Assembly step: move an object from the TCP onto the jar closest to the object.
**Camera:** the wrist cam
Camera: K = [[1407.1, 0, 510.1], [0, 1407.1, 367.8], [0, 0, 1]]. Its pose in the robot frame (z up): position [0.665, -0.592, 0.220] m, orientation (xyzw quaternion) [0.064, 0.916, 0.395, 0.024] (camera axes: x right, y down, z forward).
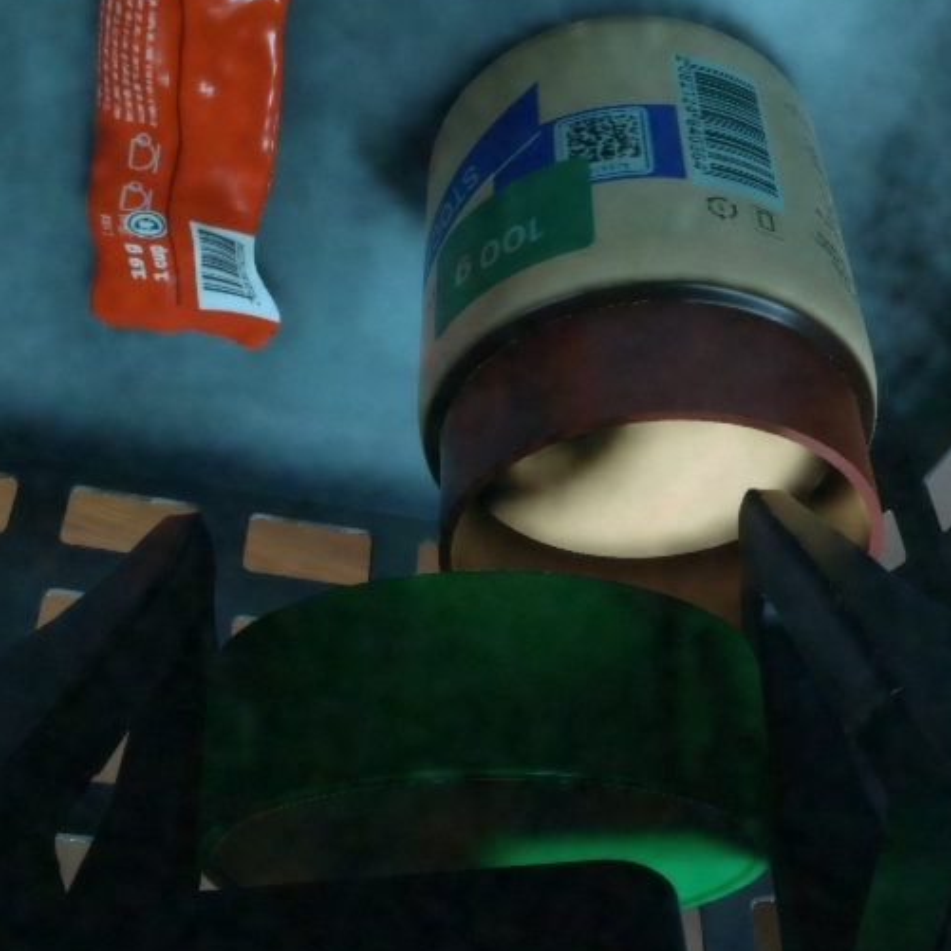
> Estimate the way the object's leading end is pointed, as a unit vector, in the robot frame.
[-0.01, -0.15, -0.99]
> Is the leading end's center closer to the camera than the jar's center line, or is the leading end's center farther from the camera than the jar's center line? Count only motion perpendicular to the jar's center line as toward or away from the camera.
closer
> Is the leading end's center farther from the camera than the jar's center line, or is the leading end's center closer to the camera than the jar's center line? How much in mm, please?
closer, 4.3 mm
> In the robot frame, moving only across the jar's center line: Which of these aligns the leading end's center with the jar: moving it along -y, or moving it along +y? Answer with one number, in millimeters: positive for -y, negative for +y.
-6.0
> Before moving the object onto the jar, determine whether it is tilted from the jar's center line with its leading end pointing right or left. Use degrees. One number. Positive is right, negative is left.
0
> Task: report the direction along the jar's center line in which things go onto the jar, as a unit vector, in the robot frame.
[0.00, 0.00, -1.00]
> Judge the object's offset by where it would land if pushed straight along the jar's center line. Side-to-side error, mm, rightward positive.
-22.8 mm
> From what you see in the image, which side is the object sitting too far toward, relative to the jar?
The left
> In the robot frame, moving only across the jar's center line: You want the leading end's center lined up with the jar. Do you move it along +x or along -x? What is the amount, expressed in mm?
-x, 22.4 mm
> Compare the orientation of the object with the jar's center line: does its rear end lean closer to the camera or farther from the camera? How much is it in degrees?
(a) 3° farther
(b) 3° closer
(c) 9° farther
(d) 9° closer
c
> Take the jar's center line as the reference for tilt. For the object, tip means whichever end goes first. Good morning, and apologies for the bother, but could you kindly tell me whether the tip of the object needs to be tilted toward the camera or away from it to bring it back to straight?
Away
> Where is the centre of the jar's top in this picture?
(659, 558)
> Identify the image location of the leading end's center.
(485, 690)
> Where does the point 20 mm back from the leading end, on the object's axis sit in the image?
(486, 859)
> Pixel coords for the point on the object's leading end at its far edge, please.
(502, 779)
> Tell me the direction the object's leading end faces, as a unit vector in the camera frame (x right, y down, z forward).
[-0.02, -0.82, 0.57]
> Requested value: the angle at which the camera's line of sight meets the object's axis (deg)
68°
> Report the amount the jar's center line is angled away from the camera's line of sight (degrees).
55°
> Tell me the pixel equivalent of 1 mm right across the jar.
7.5
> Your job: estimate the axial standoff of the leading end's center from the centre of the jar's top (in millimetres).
21.5 mm
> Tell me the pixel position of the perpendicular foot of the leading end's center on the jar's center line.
(673, 701)
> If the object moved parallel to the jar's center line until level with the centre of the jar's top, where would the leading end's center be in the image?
(486, 546)
